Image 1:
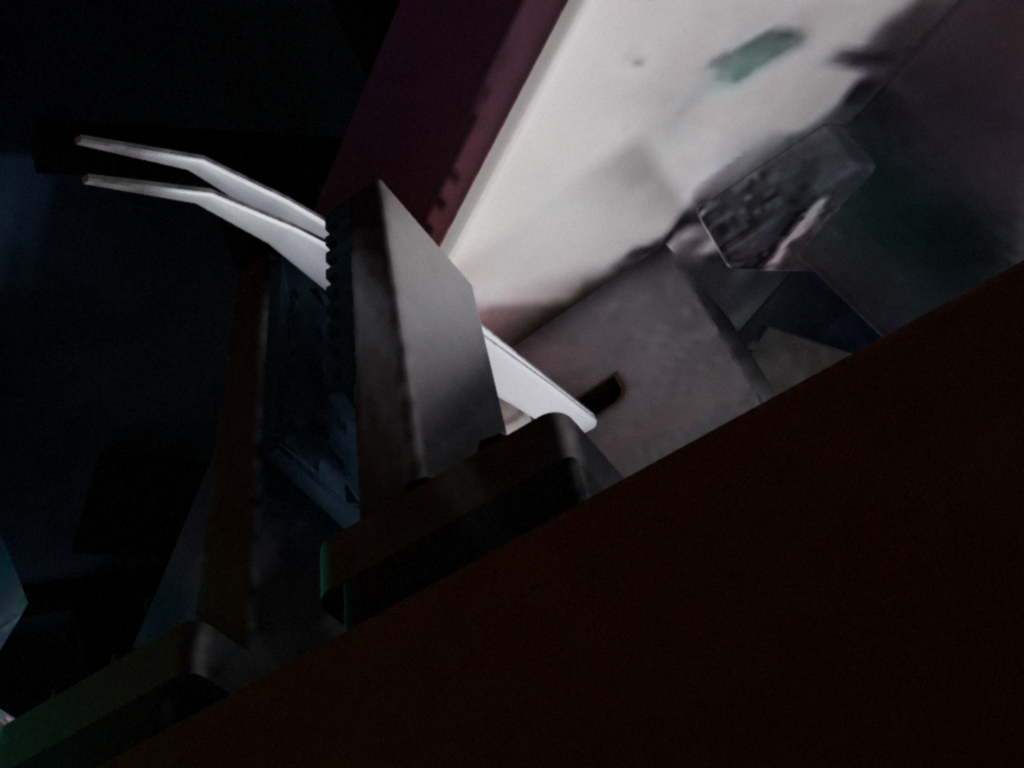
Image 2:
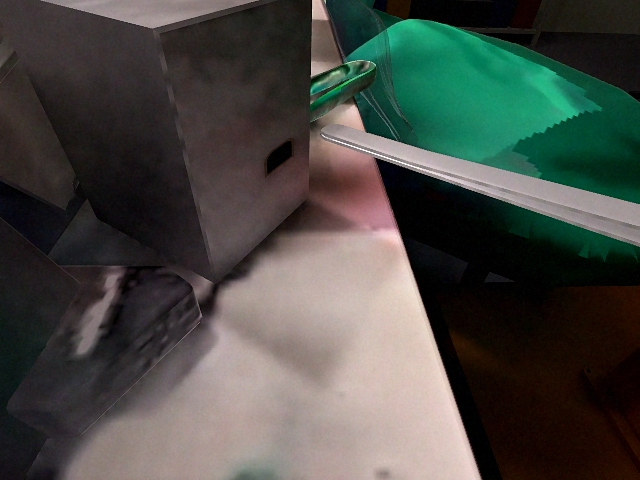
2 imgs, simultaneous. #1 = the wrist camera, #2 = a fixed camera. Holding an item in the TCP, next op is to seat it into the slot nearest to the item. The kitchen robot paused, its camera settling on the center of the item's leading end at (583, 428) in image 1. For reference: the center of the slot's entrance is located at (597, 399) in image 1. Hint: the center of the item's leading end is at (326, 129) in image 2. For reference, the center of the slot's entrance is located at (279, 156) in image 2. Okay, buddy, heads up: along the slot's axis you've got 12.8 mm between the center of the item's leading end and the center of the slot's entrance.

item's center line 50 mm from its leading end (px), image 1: (473, 357)
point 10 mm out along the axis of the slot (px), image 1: (579, 386)
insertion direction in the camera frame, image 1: [0.45, 0.30, 0.84]
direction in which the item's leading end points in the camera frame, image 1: [0.44, 0.28, 0.85]
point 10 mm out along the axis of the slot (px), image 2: (310, 167)
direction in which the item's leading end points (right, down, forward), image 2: [-0.85, -0.36, 0.38]
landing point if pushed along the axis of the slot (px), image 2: (284, 116)
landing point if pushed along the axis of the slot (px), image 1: (606, 444)
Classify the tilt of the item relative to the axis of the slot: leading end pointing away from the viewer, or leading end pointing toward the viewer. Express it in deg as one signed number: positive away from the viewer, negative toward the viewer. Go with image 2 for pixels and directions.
1
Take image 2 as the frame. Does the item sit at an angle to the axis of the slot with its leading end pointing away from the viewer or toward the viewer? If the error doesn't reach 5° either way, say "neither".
neither
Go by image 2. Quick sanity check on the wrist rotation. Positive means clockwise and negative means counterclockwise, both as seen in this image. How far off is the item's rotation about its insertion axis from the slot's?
6°
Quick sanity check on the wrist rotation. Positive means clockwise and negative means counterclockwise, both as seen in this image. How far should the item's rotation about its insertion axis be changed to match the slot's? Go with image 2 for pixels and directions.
-6°
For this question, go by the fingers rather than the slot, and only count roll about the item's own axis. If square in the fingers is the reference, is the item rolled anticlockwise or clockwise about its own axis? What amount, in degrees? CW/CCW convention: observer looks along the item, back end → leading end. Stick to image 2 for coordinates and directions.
clockwise, 2°
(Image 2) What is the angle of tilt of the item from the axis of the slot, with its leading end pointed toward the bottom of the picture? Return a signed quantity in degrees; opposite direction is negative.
1
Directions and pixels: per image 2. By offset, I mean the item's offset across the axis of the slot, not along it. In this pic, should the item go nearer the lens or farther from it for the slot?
Farther
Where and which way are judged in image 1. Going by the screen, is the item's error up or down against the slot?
The error is down on the screen.
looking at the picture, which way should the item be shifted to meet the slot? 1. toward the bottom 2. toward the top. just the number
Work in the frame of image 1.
2
